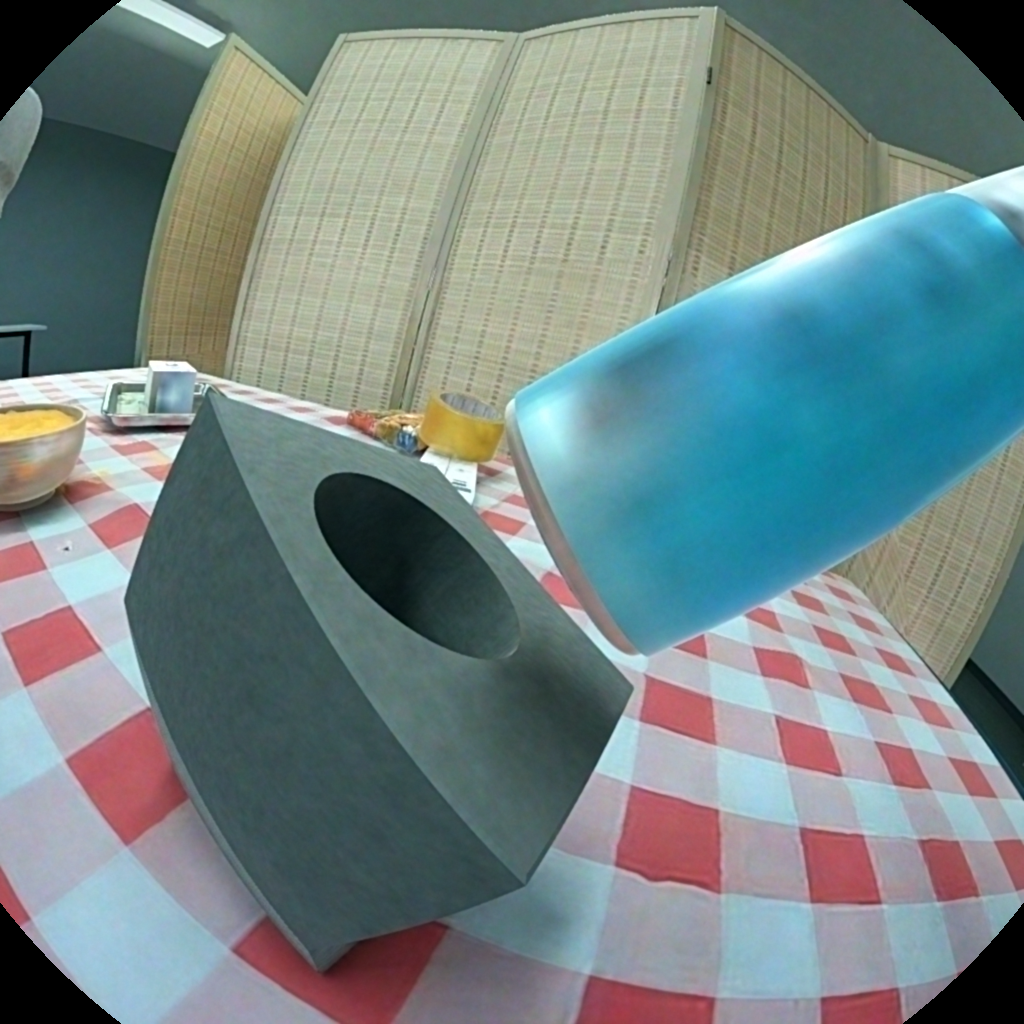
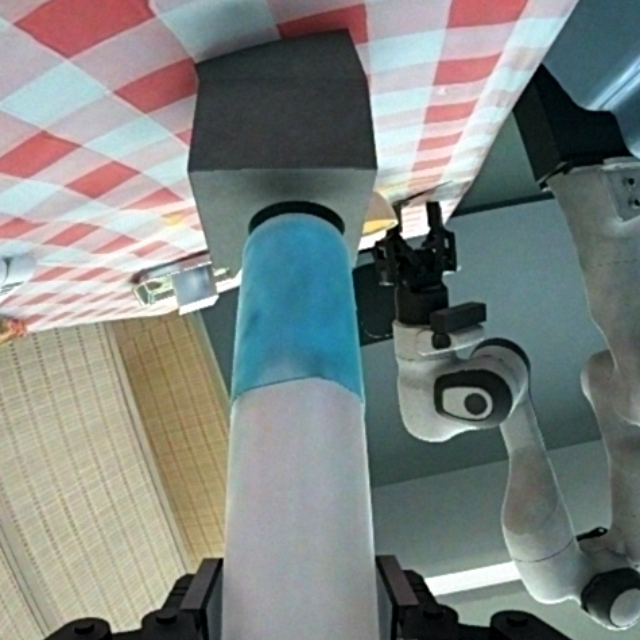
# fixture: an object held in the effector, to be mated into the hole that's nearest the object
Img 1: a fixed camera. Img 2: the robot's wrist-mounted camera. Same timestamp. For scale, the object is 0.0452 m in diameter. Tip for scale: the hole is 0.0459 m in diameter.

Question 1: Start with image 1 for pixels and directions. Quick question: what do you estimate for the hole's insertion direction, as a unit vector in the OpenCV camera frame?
[-0.66, 0.72, 0.21]

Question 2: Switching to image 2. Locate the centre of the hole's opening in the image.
(296, 229)

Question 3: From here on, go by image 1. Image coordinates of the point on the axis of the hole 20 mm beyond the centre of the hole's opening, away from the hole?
(498, 474)

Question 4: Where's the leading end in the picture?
(571, 529)

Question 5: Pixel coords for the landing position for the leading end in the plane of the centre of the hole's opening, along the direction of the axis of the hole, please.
(479, 622)

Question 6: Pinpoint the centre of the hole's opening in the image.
(425, 556)

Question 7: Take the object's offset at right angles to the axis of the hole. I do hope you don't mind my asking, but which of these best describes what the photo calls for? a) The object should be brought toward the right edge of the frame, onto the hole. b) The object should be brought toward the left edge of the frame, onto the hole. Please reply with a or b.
b

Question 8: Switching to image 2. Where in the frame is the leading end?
(295, 251)

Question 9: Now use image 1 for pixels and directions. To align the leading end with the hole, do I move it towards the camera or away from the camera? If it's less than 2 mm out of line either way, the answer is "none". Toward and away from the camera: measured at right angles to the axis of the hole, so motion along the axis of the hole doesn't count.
Away

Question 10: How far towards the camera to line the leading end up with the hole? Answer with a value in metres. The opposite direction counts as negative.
-0.005

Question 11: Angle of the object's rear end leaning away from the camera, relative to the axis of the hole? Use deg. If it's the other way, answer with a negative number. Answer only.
-6

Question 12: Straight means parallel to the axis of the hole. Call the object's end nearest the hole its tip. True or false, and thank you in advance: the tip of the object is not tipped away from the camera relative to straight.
False

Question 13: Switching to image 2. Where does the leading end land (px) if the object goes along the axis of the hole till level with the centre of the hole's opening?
(295, 210)

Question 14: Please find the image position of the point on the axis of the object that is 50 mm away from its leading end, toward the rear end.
(296, 336)

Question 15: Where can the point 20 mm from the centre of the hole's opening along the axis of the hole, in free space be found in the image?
(296, 264)

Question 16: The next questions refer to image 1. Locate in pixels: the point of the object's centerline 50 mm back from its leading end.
(841, 387)

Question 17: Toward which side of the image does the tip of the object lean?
Left

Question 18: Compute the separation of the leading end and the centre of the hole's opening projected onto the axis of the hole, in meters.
0.022 m
